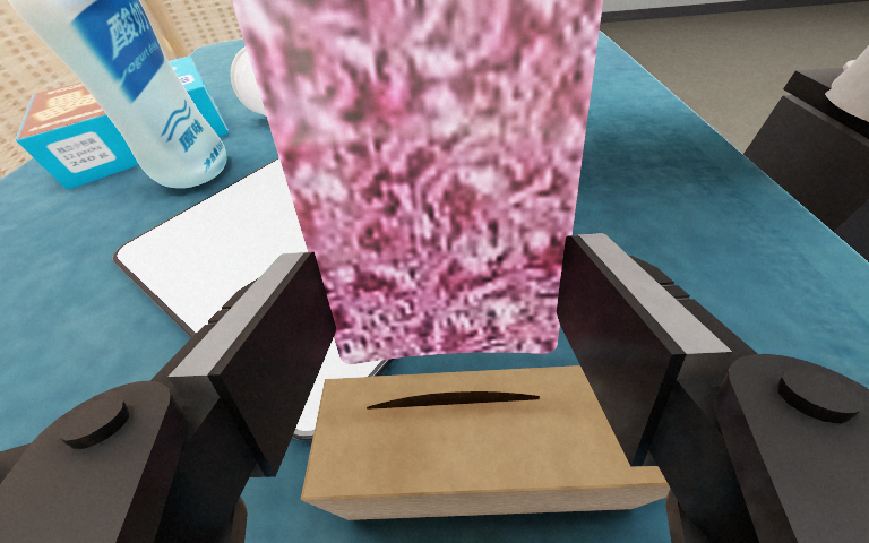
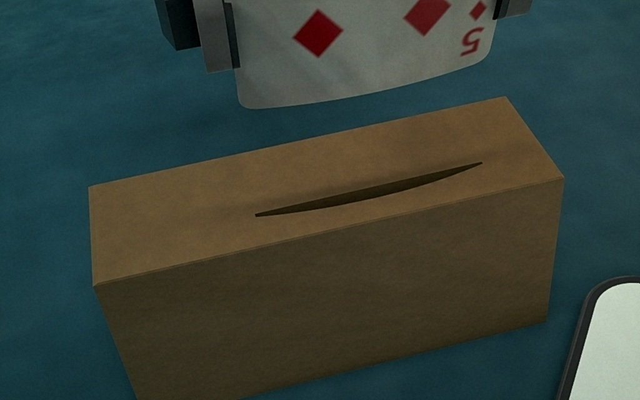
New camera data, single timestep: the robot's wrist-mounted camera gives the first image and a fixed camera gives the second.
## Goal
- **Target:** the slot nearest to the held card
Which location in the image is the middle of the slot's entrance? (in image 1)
(452, 398)
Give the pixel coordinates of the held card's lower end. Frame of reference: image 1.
(447, 356)
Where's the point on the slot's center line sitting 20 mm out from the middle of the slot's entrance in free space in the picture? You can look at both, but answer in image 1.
(450, 371)
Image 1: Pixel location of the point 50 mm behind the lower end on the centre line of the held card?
(432, 161)
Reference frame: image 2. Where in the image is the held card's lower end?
(367, 88)
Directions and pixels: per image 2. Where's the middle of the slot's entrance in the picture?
(372, 192)
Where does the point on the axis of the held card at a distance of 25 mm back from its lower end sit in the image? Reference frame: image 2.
(372, 6)
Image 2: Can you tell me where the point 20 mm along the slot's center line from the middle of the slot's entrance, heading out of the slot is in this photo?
(368, 125)
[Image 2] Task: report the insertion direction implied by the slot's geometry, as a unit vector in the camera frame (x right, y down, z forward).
[0.09, 0.75, 0.66]
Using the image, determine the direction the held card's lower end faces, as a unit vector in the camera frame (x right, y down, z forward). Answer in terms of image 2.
[0.01, 0.51, 0.86]
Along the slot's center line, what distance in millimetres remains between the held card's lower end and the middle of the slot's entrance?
29.5 mm
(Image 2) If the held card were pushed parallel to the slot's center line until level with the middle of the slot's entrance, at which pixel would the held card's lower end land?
(374, 191)
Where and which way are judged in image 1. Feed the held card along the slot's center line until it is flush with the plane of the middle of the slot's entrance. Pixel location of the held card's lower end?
(451, 398)
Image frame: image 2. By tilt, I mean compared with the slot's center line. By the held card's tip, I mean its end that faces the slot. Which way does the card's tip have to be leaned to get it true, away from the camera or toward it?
Toward
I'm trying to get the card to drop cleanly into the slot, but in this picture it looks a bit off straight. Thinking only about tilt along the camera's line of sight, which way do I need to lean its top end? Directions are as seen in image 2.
Away from the camera
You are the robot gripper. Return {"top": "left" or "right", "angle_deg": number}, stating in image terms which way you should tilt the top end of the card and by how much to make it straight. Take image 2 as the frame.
{"top": "left", "angle_deg": 4.6}
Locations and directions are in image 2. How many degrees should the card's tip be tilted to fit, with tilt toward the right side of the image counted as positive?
4.6°
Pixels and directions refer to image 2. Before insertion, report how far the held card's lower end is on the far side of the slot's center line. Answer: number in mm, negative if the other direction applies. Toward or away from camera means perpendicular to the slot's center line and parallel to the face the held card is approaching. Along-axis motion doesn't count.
0.3
